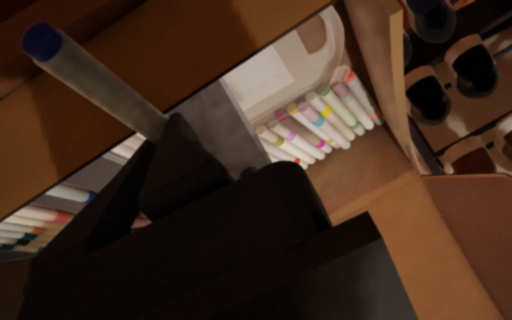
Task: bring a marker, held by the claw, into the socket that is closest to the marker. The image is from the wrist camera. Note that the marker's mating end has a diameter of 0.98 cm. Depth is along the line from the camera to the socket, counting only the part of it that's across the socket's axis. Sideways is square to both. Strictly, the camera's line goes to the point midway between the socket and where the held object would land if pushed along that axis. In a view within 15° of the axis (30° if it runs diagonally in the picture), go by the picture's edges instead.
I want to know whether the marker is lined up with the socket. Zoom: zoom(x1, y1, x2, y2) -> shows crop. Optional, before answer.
zoom(200, 120, 300, 220)
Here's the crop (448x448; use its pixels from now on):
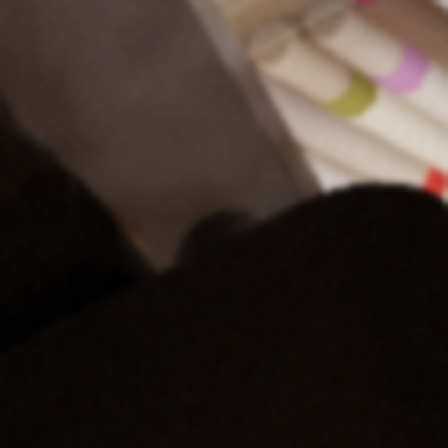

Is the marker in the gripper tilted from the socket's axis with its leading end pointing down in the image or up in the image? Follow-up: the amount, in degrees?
Unclear from this view: somewhere between 3° up and 28° down. A closer look or another angle would help.

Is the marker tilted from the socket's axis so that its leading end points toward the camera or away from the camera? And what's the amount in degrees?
Can't tell exactly from this view: probably between 20° toward and 11° away. I'd look again from closer, or from another side.

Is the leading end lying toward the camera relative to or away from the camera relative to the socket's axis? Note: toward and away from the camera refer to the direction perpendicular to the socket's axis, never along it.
away

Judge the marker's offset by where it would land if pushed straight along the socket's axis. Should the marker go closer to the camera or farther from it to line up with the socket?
Closer

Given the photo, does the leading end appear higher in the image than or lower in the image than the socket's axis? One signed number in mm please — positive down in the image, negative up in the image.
5.9

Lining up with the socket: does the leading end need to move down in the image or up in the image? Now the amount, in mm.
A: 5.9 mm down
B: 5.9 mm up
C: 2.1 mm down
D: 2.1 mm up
B

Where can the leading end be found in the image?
(107, 260)

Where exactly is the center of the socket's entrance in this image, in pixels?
(230, 269)

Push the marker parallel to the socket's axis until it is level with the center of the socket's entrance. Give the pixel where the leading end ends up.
(177, 295)
